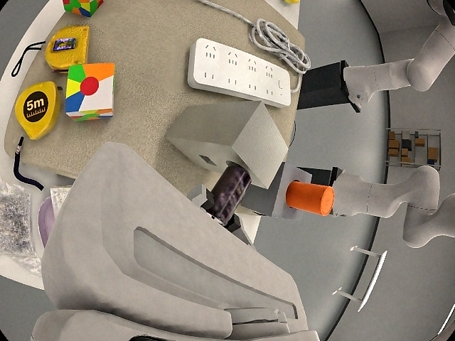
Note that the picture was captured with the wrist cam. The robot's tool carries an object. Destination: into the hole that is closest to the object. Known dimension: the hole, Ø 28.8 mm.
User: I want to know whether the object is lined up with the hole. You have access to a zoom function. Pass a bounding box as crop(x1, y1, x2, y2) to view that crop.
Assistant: crop(190, 140, 290, 240)
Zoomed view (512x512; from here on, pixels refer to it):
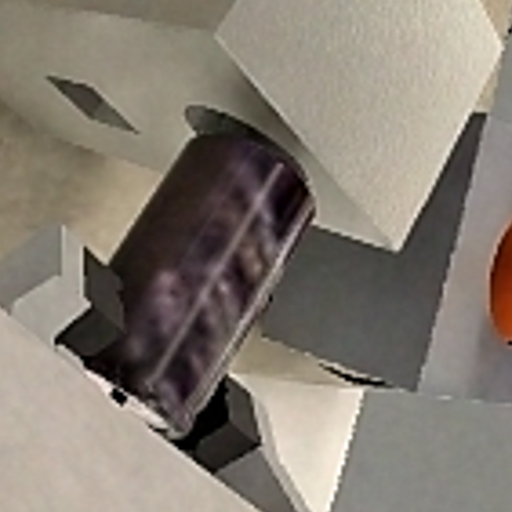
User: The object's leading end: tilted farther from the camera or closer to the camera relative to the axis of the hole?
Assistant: Farther
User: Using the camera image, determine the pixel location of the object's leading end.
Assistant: (253, 175)
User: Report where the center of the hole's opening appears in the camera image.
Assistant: (244, 147)
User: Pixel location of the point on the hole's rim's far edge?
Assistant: (235, 163)
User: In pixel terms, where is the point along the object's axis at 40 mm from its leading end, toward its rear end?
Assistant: (143, 353)
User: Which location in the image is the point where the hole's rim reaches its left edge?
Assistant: (183, 110)
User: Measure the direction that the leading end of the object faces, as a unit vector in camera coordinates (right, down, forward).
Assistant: [0.50, -0.76, 0.42]
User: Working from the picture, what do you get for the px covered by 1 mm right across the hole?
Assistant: 5.0
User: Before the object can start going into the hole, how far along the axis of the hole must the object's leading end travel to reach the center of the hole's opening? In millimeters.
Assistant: 7.6 mm
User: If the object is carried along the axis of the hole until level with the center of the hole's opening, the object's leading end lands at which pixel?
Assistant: (273, 141)
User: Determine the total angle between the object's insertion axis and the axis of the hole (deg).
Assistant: 11°
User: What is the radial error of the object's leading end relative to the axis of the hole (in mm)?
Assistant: 13.8 mm
